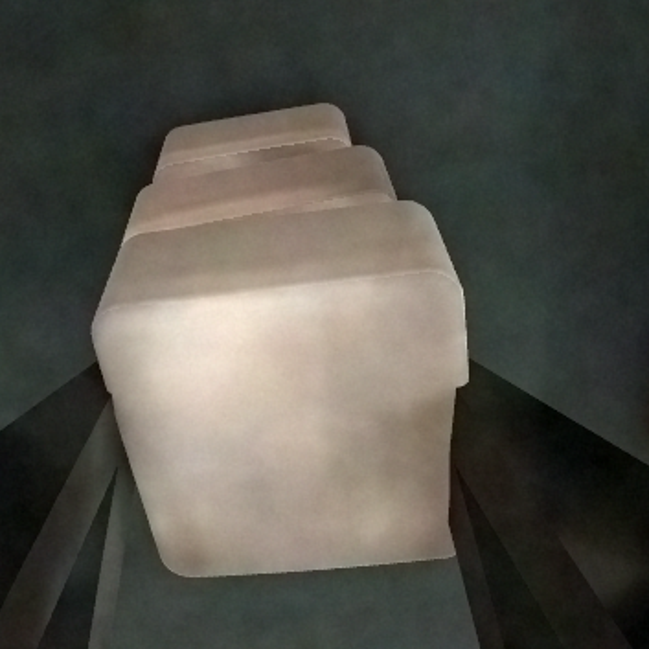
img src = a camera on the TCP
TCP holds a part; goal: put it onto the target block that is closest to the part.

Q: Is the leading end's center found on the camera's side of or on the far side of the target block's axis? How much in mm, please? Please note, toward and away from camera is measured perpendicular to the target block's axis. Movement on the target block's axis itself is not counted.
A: 5.4 mm to the camera's side
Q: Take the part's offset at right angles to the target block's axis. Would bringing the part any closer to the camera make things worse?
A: Yes
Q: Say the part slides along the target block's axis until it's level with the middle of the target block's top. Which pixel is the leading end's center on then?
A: (290, 300)
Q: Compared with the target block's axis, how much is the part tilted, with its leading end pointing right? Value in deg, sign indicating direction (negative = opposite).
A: 1
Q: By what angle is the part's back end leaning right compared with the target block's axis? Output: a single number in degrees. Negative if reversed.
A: -1
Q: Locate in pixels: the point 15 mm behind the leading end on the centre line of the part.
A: (296, 418)
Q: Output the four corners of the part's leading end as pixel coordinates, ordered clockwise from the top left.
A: (113, 234), (431, 190), (451, 456), (177, 491)
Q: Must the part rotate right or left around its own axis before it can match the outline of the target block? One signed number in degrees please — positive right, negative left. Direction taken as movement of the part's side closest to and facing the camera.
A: -1
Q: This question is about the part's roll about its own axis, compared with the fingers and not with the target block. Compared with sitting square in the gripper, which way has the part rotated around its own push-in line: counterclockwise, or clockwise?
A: It has rotated counterclockwise, by 7 degrees.
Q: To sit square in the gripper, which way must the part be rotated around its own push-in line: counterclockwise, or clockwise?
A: It must be rotated clockwise, by 7 degrees.
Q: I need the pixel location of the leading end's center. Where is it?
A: (293, 354)
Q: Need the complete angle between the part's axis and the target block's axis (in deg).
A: 2
